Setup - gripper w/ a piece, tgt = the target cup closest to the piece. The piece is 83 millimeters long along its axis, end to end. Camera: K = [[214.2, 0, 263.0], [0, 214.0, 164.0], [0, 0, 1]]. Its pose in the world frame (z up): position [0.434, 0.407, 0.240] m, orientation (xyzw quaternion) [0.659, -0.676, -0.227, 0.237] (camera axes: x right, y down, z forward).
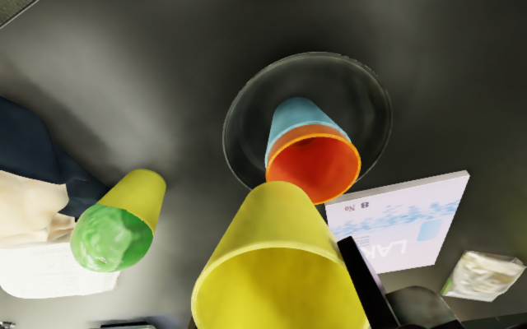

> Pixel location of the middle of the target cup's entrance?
(312, 175)
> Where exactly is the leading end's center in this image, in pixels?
(277, 211)
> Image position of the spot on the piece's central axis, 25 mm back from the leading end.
(277, 231)
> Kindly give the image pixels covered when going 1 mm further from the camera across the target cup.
0.9
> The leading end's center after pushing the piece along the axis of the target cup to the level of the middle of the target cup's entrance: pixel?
(275, 191)
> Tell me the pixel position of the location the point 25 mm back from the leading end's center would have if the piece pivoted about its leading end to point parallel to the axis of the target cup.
(279, 239)
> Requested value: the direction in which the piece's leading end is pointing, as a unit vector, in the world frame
[-0.32, -0.06, -0.95]
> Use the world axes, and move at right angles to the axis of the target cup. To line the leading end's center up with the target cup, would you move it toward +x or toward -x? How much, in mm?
17.7 mm +x
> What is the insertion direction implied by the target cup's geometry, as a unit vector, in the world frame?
[0.00, 0.00, -1.00]
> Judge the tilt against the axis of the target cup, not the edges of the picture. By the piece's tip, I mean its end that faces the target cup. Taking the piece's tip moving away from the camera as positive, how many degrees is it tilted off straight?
18.9°
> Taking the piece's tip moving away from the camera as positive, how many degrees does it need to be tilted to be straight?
-18.9°
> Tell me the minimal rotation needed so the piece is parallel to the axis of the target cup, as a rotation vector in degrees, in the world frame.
[4, -19, 0]
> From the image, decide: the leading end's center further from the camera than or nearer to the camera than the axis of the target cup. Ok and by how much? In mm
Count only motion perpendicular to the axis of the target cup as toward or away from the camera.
11.1 mm further
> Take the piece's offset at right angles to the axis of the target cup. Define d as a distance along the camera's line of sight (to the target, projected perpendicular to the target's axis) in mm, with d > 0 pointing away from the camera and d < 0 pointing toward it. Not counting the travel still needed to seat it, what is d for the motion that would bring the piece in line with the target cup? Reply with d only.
-11.1
